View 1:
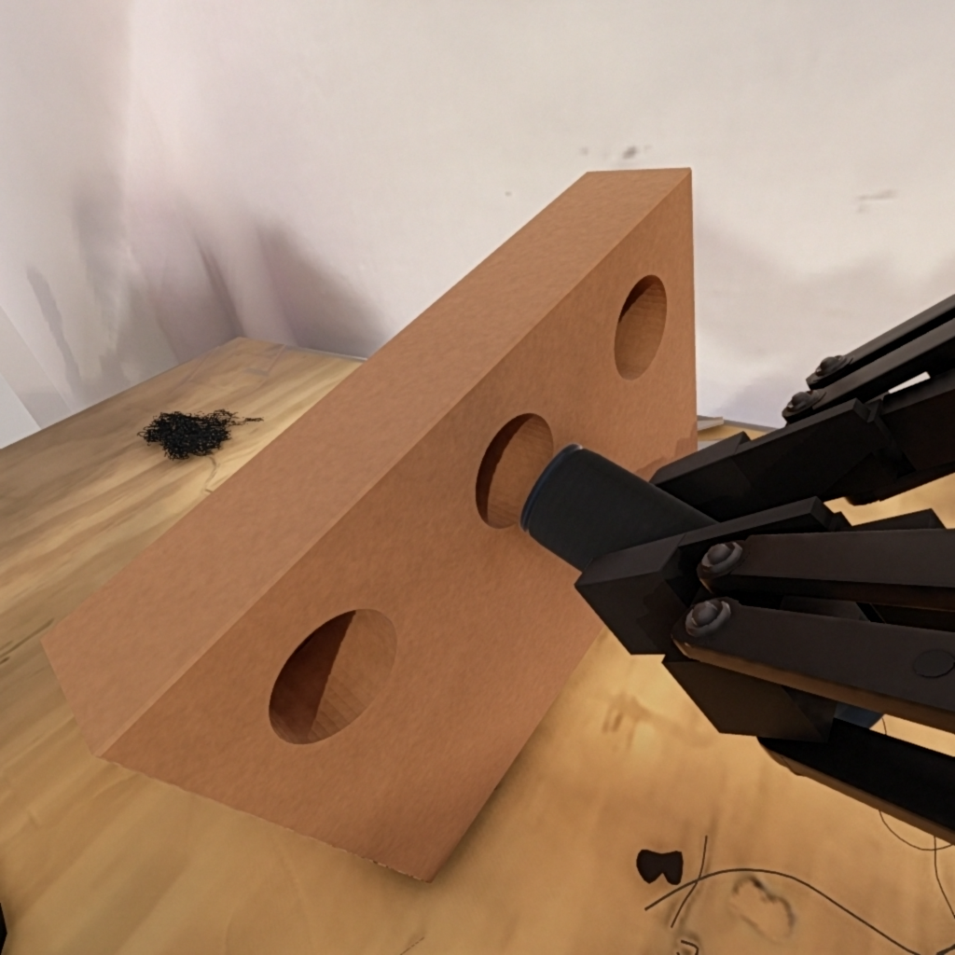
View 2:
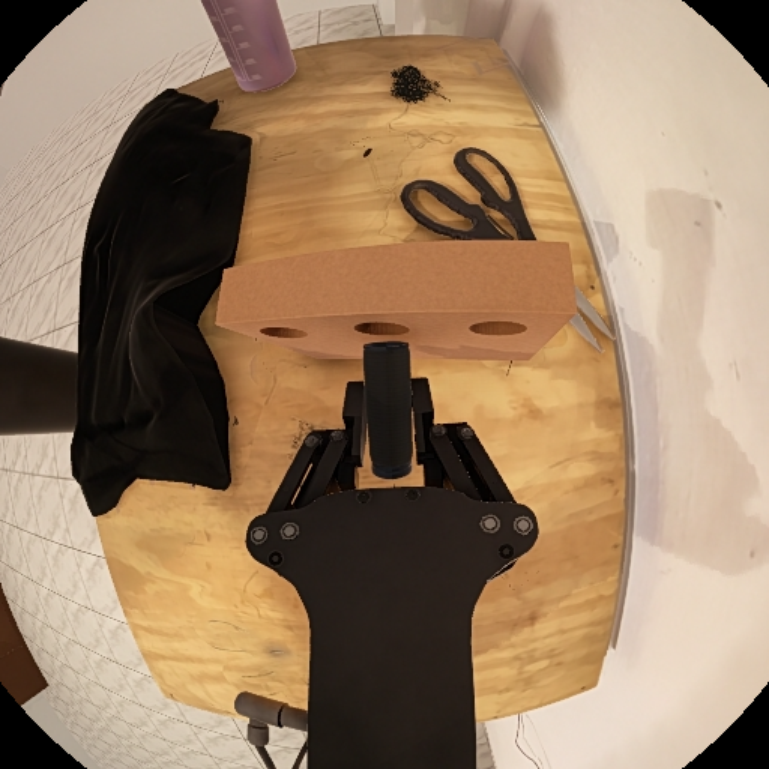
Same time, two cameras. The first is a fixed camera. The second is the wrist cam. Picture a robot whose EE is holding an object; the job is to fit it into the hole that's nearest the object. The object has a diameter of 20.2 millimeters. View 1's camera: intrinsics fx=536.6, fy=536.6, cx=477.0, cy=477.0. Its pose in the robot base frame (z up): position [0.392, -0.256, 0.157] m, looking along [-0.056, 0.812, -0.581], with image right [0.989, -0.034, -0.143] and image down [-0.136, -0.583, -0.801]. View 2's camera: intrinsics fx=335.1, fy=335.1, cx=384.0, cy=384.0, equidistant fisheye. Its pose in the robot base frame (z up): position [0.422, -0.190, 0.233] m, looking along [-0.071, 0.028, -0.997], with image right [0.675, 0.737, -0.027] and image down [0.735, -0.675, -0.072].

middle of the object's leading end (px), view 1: (548, 486)
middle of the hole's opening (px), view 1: (517, 472)
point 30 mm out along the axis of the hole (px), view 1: (662, 530)
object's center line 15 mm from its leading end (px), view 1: (617, 529)
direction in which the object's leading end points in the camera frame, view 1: [-0.79, -0.51, 0.35]
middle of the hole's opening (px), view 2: (381, 329)
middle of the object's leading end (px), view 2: (386, 344)
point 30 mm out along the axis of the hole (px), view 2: (378, 401)
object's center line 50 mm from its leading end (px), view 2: (391, 452)
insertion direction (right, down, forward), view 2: [0.04, -1.00, 0.07]
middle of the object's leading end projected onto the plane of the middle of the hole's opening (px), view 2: (386, 330)
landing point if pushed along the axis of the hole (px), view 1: (524, 477)

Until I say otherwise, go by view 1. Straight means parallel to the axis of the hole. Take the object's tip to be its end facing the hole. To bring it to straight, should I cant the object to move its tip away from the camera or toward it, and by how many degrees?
Tip away from the camera, 16°

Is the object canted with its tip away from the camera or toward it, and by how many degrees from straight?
Tip toward the camera, 16°

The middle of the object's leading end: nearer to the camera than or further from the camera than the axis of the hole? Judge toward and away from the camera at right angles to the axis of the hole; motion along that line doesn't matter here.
further

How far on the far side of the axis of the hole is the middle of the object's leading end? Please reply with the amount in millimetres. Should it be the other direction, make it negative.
3.2

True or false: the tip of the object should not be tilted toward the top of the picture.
True
